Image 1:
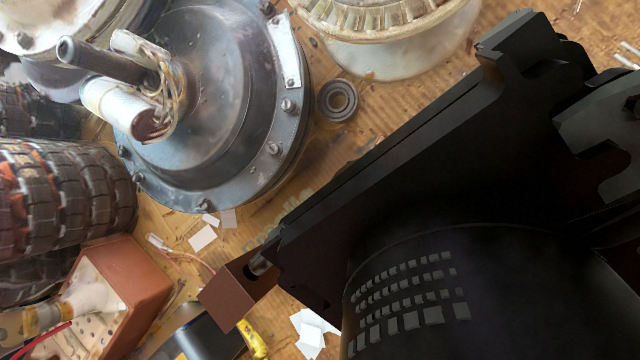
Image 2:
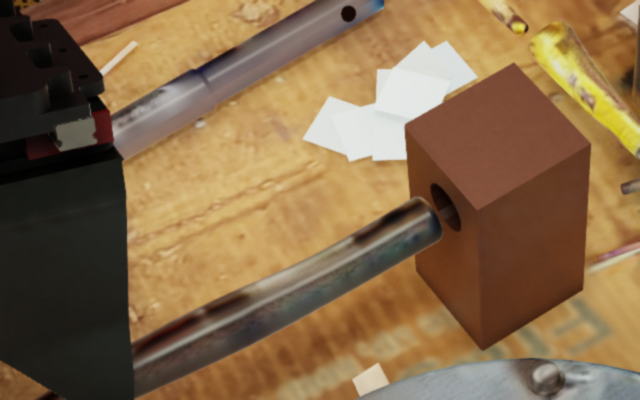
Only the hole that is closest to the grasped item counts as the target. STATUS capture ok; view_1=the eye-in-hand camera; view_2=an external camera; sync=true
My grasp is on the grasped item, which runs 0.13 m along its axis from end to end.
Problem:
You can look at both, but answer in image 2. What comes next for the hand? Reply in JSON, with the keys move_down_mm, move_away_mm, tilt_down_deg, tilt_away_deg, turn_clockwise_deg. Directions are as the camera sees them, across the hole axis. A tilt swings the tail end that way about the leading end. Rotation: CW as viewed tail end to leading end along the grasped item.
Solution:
{"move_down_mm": -0.3, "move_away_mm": -0.3, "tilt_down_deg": 3, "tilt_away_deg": -3, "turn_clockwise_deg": 0}
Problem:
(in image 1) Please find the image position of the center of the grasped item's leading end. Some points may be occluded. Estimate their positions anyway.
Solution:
(254, 269)
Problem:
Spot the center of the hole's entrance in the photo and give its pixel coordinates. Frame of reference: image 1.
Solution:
(251, 272)
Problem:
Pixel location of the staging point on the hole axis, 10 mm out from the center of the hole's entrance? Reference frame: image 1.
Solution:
(258, 264)
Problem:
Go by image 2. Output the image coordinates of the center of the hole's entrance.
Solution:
(445, 207)
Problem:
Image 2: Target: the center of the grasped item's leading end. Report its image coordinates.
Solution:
(435, 215)
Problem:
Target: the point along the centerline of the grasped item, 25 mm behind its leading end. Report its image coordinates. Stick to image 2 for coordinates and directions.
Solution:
(356, 255)
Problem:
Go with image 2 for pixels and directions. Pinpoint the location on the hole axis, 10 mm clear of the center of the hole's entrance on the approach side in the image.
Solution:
(415, 225)
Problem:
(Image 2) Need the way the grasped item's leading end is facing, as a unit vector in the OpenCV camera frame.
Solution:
[0.87, -0.44, 0.20]
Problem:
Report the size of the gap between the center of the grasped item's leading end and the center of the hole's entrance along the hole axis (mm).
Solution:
3.7
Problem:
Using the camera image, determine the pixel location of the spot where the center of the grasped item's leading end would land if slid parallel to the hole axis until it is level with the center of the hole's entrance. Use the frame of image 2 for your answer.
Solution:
(445, 208)
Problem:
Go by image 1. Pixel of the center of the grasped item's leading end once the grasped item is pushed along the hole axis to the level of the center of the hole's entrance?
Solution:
(251, 272)
